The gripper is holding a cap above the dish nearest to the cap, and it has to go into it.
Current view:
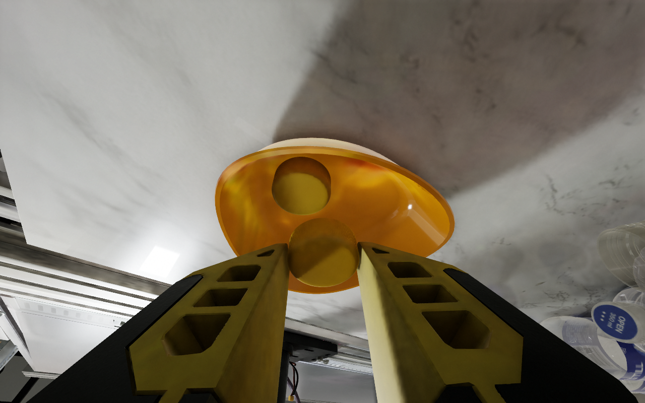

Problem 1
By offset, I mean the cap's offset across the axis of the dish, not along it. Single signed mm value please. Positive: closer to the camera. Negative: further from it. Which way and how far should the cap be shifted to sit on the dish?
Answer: -6.2
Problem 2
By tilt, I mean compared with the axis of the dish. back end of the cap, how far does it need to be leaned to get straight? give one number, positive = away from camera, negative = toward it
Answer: +10°
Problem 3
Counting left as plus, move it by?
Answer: -4.2 mm
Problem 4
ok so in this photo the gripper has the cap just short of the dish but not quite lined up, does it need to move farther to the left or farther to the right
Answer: farther to the right
